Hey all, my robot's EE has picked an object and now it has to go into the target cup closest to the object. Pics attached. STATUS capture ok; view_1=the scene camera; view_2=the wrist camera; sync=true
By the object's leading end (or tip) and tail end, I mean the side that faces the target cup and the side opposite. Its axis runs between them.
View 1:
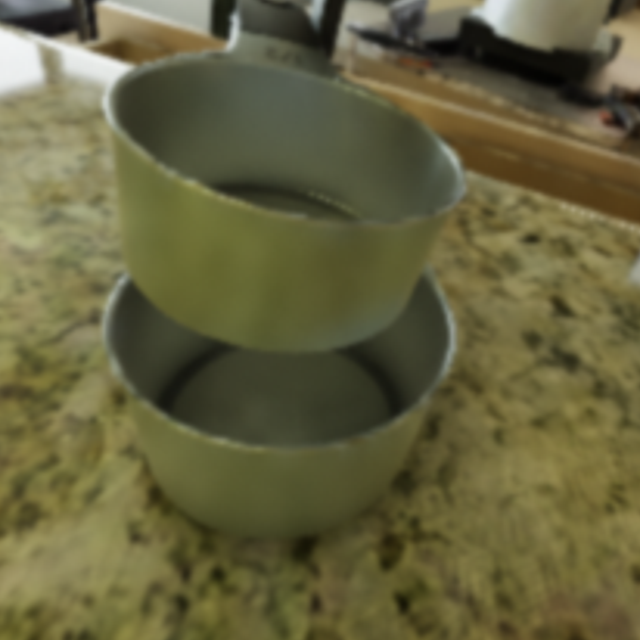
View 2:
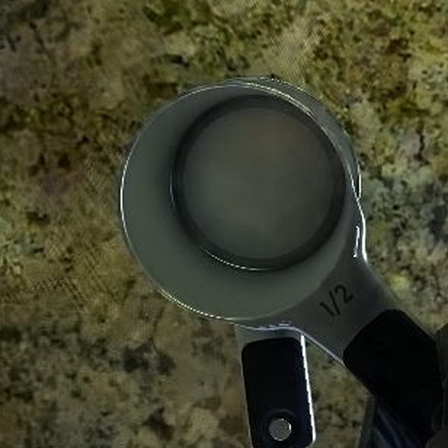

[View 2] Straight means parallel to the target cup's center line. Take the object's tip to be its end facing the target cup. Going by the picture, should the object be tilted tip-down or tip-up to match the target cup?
tip-down
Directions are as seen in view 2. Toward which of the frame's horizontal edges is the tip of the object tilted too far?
Toward the top edge
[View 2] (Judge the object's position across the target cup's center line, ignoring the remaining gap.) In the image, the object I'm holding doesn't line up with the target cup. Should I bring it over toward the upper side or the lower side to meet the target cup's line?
lower
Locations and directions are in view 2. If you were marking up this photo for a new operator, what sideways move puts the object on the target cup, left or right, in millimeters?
Left, 4.3 mm
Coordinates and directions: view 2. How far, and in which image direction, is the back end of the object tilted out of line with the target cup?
5° to the left
